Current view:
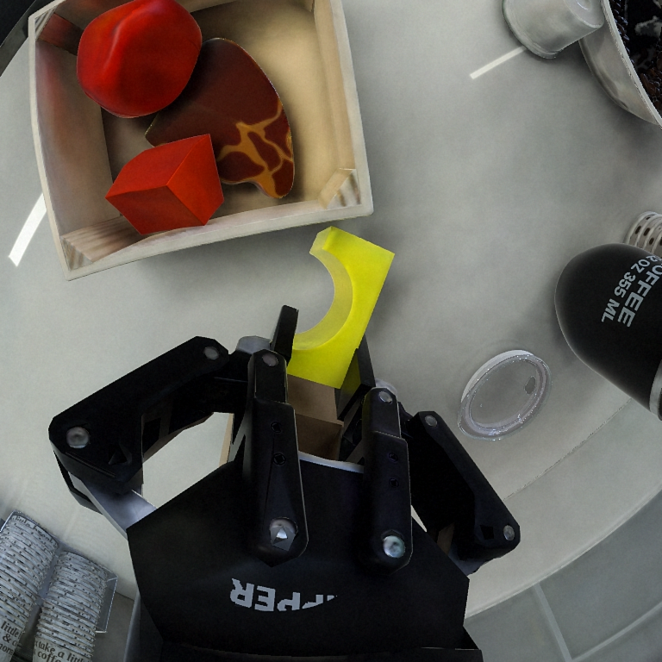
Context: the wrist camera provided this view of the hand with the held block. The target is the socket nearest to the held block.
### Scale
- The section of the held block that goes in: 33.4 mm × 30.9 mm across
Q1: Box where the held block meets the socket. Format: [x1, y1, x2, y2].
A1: [100, 190, 450, 540]
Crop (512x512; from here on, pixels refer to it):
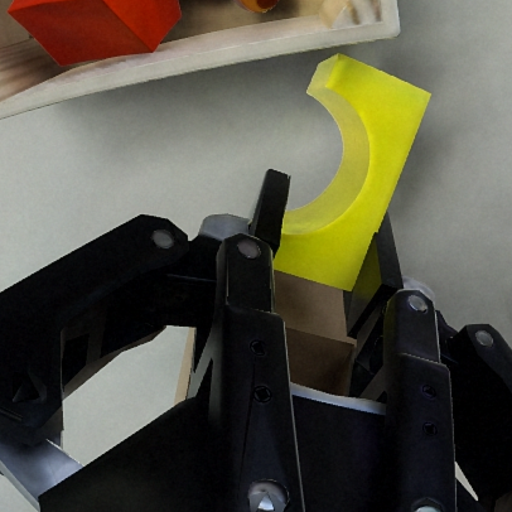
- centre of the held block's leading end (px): (301, 264)
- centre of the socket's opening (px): (314, 369)
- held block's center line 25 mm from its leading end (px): (330, 189)
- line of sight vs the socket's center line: 50.3°
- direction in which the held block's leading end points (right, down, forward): [-0.37, 0.93, 0.08]
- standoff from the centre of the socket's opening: 22.3 mm
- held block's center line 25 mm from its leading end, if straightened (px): (331, 195)
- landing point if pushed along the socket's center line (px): (278, 318)
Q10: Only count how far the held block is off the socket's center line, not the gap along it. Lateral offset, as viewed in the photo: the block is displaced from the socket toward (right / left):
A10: Left
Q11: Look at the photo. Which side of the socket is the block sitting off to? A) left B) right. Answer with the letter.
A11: A
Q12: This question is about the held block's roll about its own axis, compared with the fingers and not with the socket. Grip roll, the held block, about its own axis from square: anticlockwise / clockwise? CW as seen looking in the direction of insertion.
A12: anticlockwise
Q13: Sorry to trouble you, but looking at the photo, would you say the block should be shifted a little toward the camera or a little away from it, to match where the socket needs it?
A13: toward
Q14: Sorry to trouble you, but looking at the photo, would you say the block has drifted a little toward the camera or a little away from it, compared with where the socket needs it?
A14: away
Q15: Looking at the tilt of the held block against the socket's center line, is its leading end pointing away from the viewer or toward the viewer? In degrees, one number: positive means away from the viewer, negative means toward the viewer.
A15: -17.1
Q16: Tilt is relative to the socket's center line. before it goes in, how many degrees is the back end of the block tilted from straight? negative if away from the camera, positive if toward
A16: -17.1°
